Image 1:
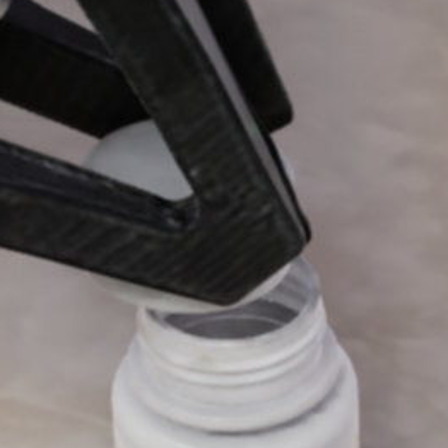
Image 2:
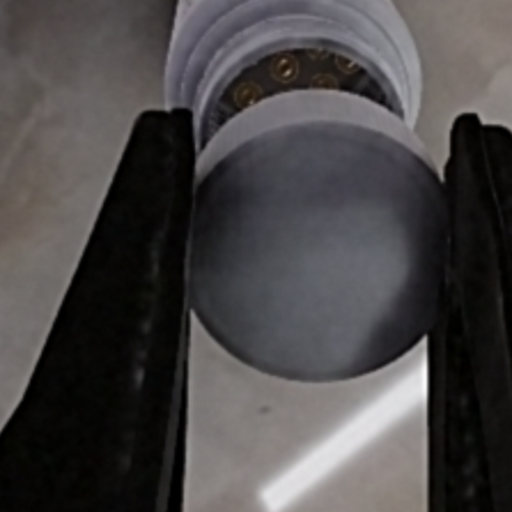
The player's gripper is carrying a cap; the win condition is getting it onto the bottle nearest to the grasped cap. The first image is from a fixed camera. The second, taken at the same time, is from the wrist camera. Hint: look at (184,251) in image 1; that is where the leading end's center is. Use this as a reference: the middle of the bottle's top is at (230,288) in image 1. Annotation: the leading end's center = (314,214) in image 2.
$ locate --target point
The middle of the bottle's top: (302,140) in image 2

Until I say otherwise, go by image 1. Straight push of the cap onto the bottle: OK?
No. Tilt the cap's rear end 4° left and 2° towards the camera, pivoting on its leading end. Move the cap 5.9 mm right and 1.2 mm away from the camera. Then push it straight on.
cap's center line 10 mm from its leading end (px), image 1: (186,190)
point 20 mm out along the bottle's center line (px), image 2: (317,213)
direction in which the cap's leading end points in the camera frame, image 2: [-0.02, -0.33, 0.94]
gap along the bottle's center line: 7.6 mm
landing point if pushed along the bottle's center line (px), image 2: (309,187)
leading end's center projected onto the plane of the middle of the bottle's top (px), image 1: (187,296)
